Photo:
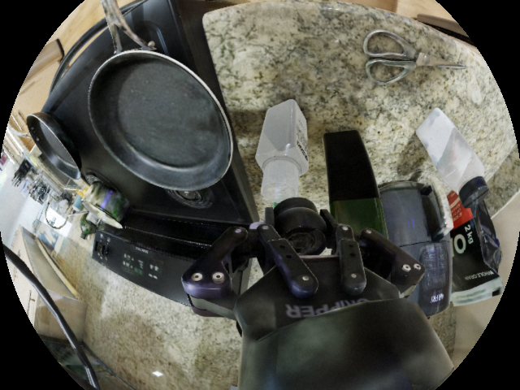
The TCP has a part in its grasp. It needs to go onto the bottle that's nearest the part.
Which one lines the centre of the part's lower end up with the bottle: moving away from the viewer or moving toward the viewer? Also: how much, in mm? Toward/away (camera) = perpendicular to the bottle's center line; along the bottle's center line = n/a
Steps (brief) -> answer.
Leading end at (294, 216), bottle at (279, 193)
Gap along the axis ≈ 29.2 mm
Pushed straight on, it lands at (295, 192)
Its miss has a component of 1.9 px toward the viewer
Scale that way ≈ 0.53 px/mm
Offset = 1.9 / 0.53 = 3.6 mm
Answer: 3.6 mm away

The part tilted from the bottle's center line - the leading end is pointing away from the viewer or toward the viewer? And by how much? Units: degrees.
23 degrees away

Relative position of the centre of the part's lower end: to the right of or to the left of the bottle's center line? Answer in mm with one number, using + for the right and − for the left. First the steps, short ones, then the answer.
Leading end at (294, 216), bottle at (279, 193)
Gap along the axis ≈ 29.2 mm
Pushed straight on, it lands at (295, 192)
Its miss has a component of 16.7 px to the right
Scale that way ≈ 0.92 px/mm
Offset = 16.7 / 0.92 = 18.2 mm
Answer: +18.2

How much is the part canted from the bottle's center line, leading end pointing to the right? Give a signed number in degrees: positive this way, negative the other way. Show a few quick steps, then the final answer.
Leading end at (294, 216)
30 mm back along its center line: (299, 238)
If it were straight, that would be at (292, 245)
The difference has a component of 5.3 px to the right
At about 1.11 px/mm, that's 5.3 / 1.11 = 4.8 mm
Its tail end leans asin(4.8 / 30) = 9° that way, so its leading end points to the left
Answer: -9

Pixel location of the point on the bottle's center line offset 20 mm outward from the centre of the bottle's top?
(277, 208)

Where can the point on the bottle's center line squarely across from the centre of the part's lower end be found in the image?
(276, 216)
